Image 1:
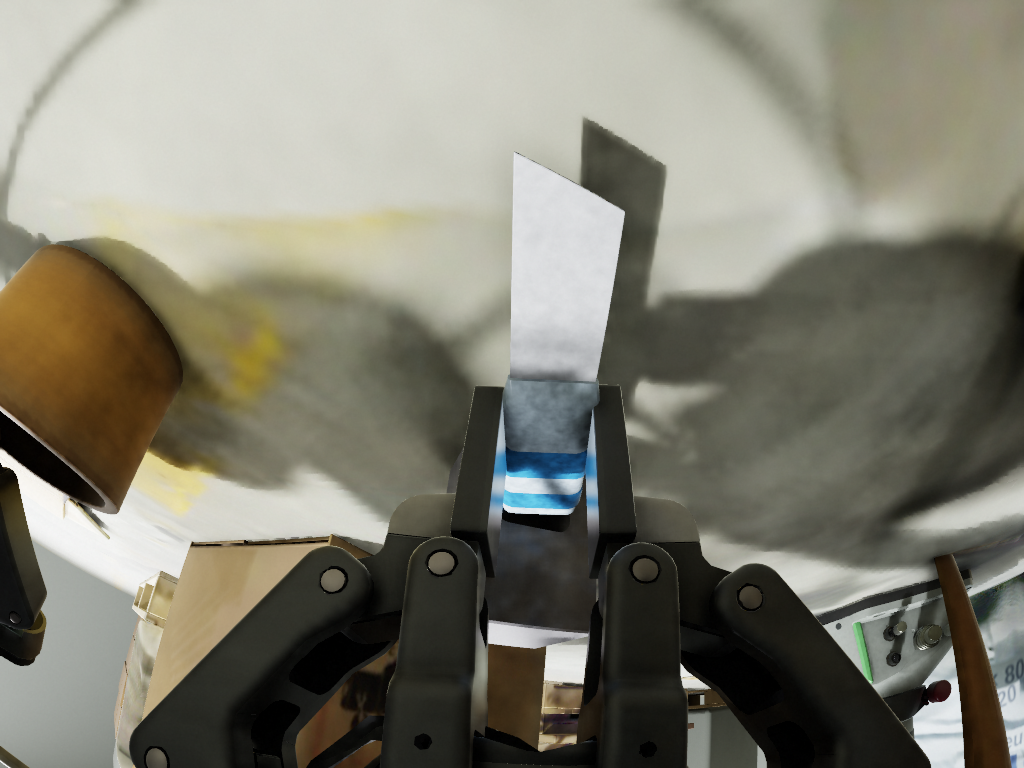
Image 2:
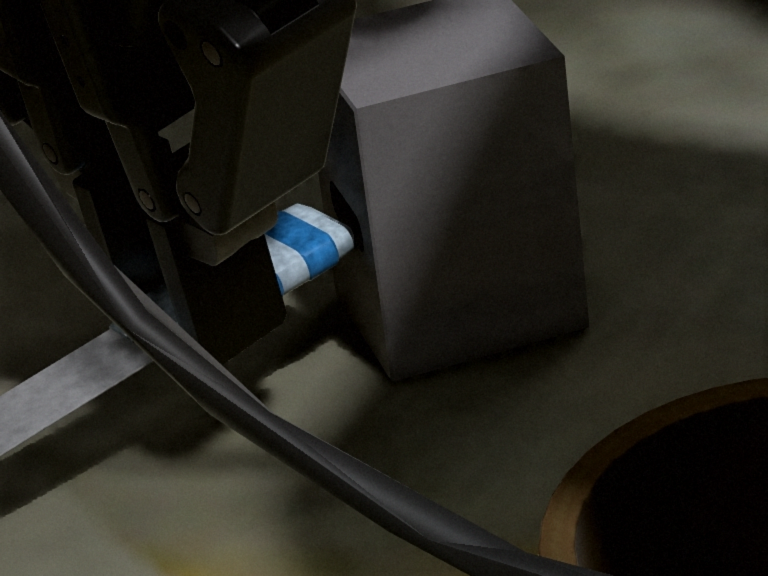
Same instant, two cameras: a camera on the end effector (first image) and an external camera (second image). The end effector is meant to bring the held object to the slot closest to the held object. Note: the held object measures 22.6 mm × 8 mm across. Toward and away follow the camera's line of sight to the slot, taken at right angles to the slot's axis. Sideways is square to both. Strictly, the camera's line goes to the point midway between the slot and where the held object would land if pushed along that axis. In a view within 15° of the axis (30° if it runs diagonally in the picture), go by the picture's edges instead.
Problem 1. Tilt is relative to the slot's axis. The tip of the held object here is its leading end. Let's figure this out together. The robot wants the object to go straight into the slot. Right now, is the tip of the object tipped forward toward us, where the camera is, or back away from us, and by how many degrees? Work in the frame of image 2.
Back away from us, 15 degrees.
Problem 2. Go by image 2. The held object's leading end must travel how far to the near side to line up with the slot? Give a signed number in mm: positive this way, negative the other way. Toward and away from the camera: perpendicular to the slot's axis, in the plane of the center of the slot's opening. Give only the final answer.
-0.2
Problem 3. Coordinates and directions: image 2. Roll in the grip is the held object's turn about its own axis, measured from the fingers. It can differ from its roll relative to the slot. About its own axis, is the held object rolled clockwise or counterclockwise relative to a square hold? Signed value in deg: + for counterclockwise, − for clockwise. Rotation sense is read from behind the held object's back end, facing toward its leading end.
1
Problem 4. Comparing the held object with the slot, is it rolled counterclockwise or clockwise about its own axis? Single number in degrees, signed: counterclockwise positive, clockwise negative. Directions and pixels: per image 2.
1
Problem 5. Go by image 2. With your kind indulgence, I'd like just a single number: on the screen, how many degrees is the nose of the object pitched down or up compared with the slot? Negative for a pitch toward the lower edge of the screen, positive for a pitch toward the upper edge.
+15°
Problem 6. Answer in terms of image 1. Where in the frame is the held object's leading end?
(538, 508)
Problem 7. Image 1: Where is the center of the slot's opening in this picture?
(534, 513)
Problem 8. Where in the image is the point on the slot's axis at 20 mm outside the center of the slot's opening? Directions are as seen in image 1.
(563, 487)
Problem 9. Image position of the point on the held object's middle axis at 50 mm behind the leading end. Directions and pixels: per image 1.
(552, 388)
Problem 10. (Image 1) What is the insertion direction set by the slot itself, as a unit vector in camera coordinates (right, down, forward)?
[-0.35, 0.57, 0.75]
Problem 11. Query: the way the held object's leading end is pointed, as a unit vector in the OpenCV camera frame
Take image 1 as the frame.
[-0.01, 0.71, 0.71]
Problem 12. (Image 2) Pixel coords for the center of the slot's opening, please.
(346, 216)
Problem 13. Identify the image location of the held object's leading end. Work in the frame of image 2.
(330, 222)
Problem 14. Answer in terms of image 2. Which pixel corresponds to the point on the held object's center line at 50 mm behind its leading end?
(145, 336)
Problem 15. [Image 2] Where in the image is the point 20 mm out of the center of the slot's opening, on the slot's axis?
(258, 239)
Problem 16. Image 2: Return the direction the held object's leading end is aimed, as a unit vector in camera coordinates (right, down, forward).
[0.76, -0.49, 0.43]
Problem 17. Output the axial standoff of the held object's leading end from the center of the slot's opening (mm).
3.7 mm
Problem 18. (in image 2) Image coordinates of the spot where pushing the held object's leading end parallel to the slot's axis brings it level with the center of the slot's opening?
(347, 218)
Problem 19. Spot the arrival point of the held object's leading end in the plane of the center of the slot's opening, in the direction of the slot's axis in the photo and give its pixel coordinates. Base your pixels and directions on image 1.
(533, 512)
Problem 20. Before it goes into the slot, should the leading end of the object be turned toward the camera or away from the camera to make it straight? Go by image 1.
toward
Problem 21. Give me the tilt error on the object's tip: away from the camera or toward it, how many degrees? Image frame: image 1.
Away from the camera, 8°
